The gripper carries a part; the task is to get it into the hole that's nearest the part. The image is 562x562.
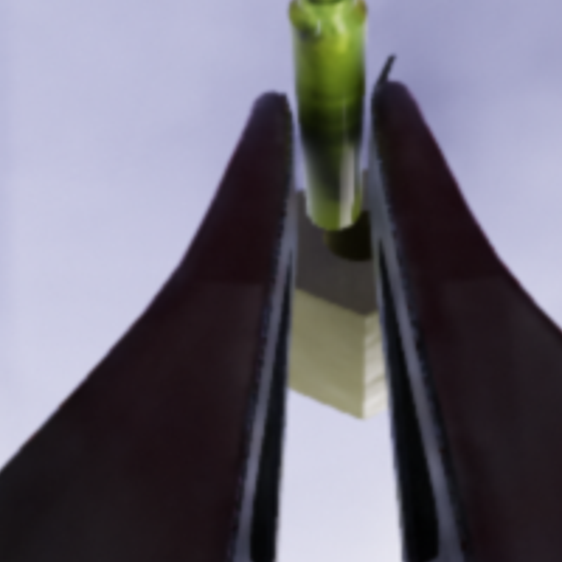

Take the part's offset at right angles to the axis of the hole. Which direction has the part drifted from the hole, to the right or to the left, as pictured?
It has drifted to the left.
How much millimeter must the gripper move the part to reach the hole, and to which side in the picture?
4.0 mm to the right
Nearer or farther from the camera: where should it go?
farther
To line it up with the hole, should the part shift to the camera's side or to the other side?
the other side
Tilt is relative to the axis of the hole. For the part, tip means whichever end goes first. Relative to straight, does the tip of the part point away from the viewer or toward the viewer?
away
